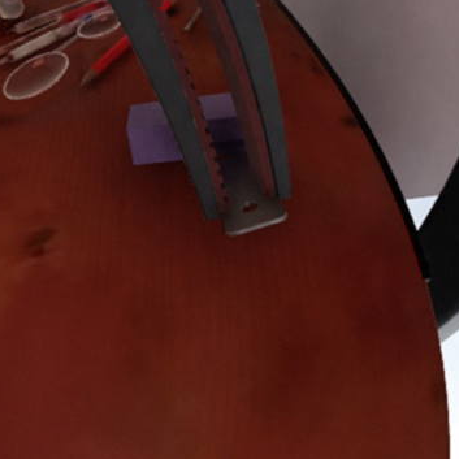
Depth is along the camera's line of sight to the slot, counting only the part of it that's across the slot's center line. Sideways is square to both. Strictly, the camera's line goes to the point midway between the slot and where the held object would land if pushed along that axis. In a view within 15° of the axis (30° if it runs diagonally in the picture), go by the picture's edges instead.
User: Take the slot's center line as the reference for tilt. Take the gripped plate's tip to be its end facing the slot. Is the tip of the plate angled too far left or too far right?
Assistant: Too far left
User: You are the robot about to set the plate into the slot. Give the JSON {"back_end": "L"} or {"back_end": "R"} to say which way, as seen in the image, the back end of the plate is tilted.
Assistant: {"back_end": "R"}
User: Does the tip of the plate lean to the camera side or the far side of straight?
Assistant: It leans to the far side, by 4°.
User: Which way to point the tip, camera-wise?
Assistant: Toward the camera.
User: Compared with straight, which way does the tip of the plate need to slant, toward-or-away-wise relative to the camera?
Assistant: Toward the camera
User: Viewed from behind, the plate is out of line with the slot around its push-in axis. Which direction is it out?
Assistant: Counterclockwise
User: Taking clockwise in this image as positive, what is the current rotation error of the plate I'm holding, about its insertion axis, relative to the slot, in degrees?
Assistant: -12°
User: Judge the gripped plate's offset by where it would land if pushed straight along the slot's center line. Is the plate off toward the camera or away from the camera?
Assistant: away from the camera
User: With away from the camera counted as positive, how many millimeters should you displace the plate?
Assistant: -5 mm
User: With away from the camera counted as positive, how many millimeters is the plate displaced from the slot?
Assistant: 5 mm
